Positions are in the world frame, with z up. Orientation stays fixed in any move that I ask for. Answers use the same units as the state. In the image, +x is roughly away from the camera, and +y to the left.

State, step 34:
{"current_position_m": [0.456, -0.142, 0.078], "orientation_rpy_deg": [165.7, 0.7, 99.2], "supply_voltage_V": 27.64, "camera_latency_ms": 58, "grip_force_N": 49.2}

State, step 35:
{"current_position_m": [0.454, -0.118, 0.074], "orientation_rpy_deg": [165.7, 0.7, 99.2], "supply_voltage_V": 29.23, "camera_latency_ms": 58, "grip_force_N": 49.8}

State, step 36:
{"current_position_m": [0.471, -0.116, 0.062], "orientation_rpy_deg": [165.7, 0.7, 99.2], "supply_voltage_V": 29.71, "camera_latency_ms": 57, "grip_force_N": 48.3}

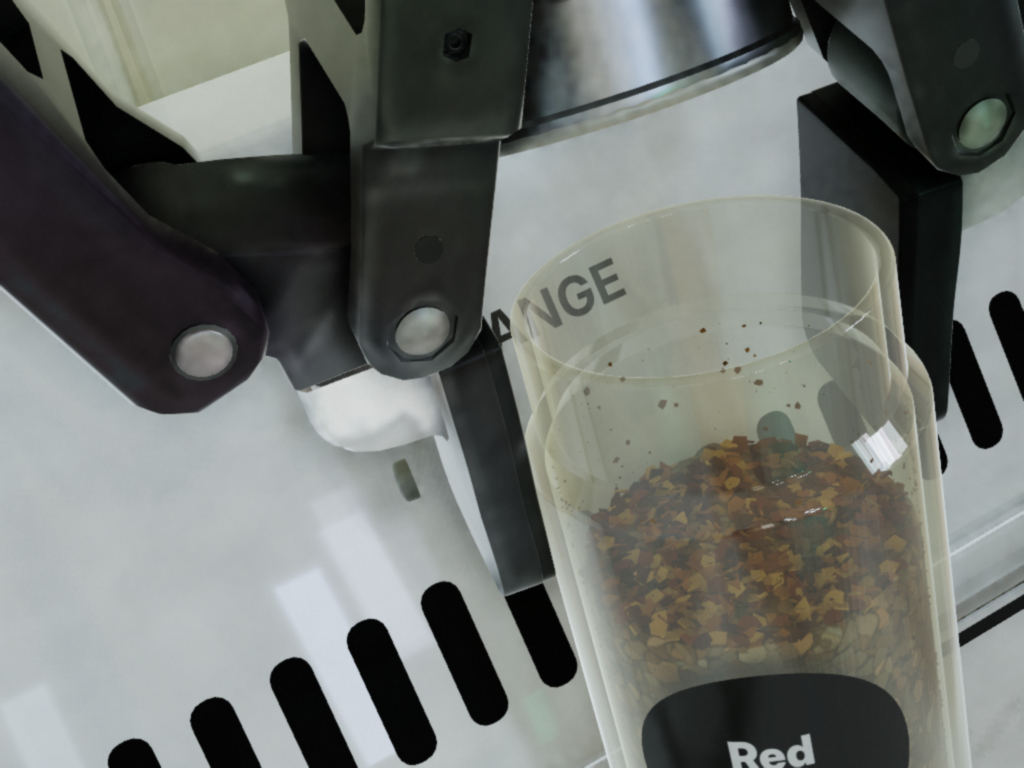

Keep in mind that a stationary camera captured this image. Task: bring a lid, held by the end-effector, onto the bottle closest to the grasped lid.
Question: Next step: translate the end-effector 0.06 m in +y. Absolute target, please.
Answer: [0.471, -0.056, 0.062]
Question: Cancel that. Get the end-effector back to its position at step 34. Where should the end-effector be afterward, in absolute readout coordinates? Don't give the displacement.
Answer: [0.456, -0.142, 0.078]
